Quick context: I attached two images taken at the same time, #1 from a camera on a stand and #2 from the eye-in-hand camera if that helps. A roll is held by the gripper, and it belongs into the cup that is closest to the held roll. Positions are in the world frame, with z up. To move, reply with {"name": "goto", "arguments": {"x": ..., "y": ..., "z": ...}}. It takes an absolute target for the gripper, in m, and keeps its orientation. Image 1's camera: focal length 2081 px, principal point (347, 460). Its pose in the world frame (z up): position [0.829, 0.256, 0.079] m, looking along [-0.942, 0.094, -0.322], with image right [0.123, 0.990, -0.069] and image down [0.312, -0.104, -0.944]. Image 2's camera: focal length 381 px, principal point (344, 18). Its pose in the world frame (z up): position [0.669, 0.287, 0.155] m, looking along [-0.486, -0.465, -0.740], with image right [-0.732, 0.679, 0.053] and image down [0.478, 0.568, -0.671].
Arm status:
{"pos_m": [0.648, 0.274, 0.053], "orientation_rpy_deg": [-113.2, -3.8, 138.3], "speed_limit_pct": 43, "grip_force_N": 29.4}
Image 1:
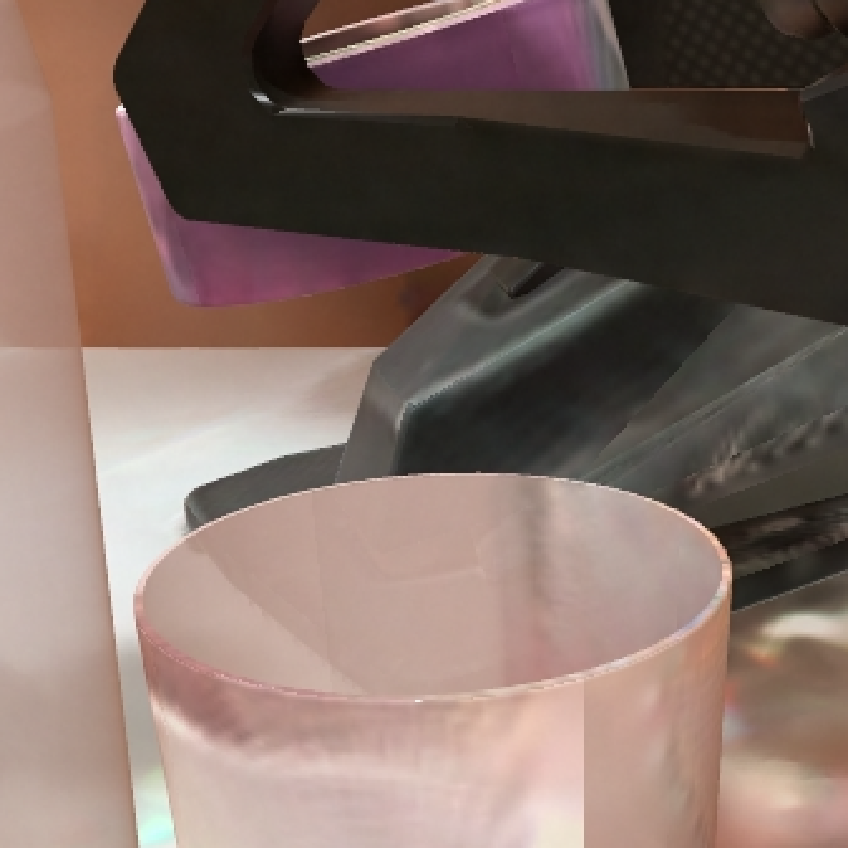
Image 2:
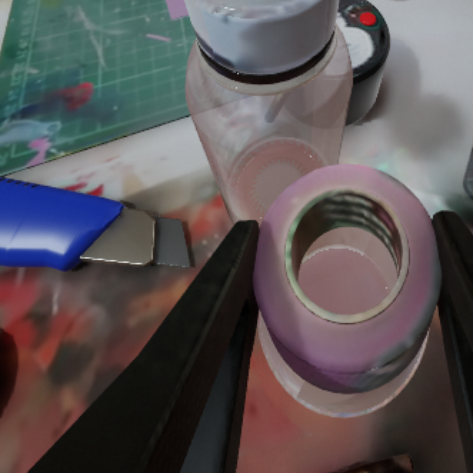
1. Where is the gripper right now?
[0.648, 0.274, 0.053]
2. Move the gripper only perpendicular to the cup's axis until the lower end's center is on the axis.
{"name": "goto", "arguments": {"x": 0.647, "y": 0.274, "z": 0.053}}
